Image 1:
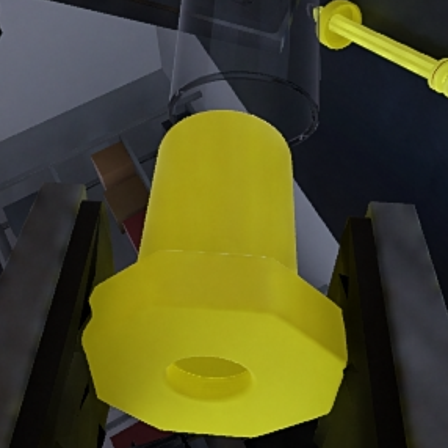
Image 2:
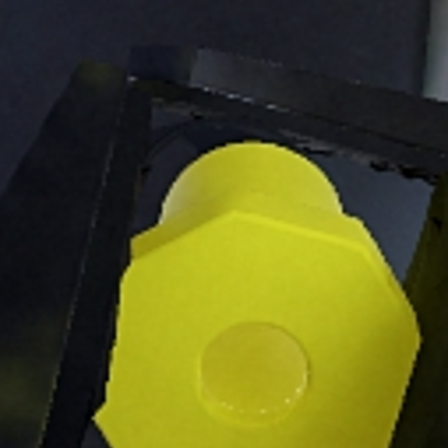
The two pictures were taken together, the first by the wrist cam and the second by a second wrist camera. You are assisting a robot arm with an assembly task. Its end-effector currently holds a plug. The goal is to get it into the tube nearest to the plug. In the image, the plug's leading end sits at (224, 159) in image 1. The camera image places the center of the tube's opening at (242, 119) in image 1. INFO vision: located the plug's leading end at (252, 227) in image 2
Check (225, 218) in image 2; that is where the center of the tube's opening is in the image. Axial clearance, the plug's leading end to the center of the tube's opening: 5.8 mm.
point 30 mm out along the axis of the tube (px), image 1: (226, 368)
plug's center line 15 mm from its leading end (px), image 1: (217, 259)
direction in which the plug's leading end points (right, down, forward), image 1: [0.08, -0.70, 0.71]
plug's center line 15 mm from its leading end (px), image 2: (252, 297)
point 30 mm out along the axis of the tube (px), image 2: (262, 236)
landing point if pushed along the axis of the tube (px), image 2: (245, 224)
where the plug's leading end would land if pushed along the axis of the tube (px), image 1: (227, 118)
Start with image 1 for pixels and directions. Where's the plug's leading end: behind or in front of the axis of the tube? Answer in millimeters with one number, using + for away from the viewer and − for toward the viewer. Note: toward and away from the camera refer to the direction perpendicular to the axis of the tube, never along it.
-0.1
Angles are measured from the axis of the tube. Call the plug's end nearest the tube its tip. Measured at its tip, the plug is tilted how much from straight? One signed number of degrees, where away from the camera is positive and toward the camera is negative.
+19°
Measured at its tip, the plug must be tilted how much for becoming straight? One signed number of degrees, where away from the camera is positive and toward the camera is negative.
-19°
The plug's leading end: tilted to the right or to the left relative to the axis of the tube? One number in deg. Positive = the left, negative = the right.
0
